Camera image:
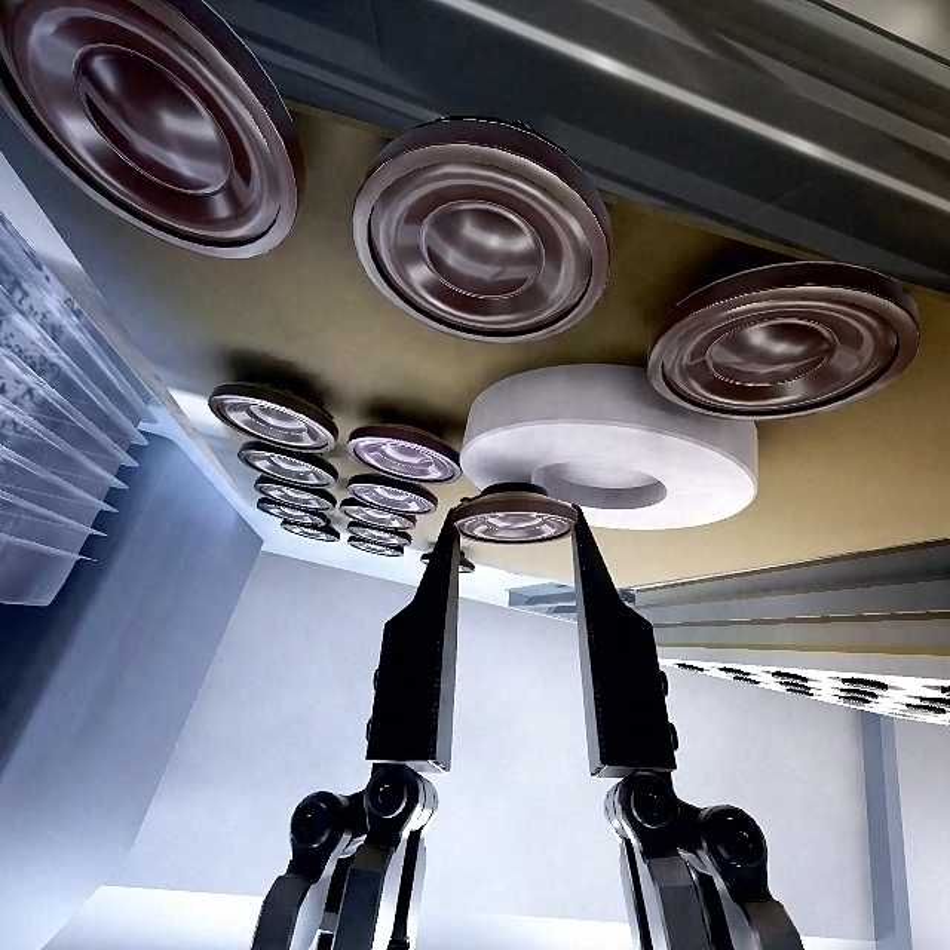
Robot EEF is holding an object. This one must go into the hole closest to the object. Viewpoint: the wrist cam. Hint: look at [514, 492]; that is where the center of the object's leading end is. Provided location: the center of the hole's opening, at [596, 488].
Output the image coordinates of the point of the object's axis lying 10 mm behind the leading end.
[514, 528]

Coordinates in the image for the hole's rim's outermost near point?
[606, 463]

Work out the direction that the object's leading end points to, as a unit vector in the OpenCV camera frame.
[0.01, -0.93, 0.36]

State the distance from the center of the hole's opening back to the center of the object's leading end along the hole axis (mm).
2.0 mm

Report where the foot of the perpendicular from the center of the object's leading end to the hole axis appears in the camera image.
[595, 495]

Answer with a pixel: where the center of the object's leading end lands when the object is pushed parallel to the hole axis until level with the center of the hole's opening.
[515, 485]

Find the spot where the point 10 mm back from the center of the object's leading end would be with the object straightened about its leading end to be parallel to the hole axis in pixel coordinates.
[507, 528]

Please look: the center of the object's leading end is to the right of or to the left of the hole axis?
Left

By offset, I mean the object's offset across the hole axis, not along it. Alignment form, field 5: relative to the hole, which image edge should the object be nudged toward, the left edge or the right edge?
Right edge

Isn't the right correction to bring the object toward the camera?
Yes

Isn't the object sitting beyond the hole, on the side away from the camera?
Yes

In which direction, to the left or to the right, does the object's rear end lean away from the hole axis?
Right
